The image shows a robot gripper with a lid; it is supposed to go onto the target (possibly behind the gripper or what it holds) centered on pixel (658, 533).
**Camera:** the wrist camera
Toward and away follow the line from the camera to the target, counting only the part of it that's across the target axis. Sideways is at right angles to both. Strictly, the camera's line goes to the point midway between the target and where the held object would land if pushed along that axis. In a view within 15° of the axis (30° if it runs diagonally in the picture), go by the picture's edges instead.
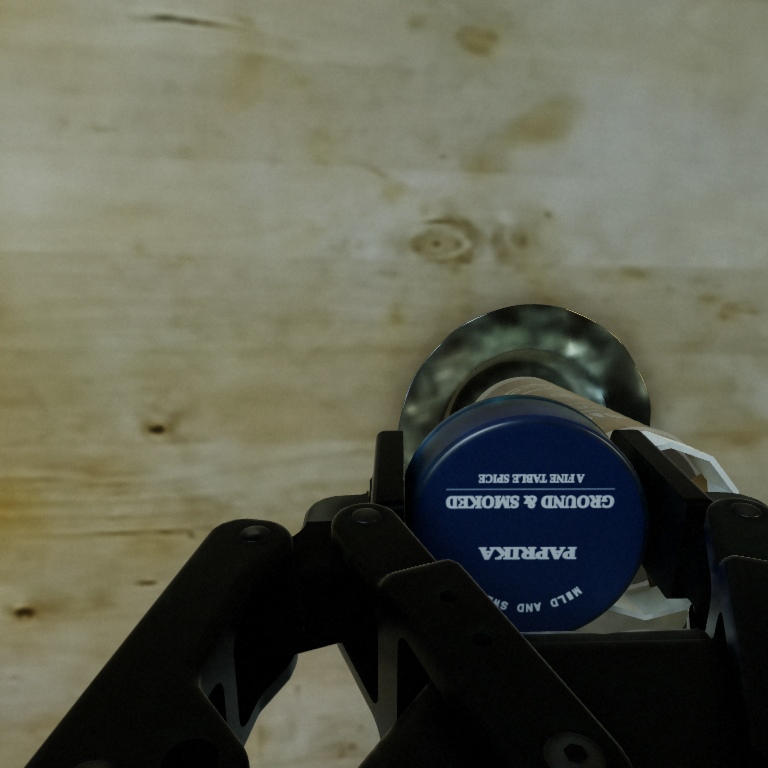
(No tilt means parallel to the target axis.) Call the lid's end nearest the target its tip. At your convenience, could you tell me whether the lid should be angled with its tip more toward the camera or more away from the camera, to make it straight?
Toward
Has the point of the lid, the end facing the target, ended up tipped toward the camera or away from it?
Away from it
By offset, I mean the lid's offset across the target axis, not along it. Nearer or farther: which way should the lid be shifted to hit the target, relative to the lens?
Farther
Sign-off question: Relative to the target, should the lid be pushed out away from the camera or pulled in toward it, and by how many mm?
Out away from the camera, 37.5 mm
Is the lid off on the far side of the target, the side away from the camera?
No
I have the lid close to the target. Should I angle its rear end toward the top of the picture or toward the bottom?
Top
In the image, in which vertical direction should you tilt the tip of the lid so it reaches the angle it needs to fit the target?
Down
